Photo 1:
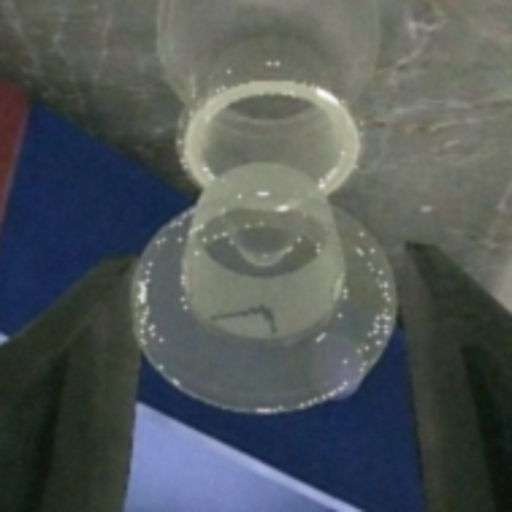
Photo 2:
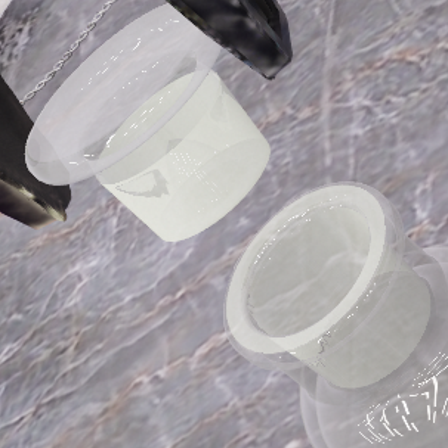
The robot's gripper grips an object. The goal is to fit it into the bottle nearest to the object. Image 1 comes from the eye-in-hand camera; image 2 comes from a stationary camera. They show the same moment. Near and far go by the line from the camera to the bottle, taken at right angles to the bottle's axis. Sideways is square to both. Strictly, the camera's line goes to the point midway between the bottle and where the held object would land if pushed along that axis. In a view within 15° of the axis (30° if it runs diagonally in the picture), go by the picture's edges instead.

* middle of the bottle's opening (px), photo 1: (271, 148)
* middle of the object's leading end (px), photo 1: (263, 222)
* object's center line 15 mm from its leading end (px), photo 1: (263, 277)
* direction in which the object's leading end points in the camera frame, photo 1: [-0.01, -0.45, 0.89]
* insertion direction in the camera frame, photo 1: [-0.02, -0.65, 0.76]
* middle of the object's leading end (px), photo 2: (213, 189)
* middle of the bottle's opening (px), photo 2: (304, 267)
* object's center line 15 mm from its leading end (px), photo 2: (152, 121)
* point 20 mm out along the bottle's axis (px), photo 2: (226, 199)
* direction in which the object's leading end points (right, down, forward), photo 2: [0.64, 0.66, 0.39]
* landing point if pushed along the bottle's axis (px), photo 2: (294, 259)
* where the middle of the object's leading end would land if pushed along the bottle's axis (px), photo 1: (261, 136)
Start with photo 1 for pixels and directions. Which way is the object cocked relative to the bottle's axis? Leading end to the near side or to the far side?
far side
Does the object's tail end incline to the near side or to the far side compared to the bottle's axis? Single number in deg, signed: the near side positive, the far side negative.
+14
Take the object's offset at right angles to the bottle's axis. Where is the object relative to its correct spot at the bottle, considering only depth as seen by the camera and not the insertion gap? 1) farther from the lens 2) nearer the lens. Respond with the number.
2
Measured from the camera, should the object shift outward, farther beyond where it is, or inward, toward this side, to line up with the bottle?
Outward
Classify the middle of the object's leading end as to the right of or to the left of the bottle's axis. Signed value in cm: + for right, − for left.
-0.17
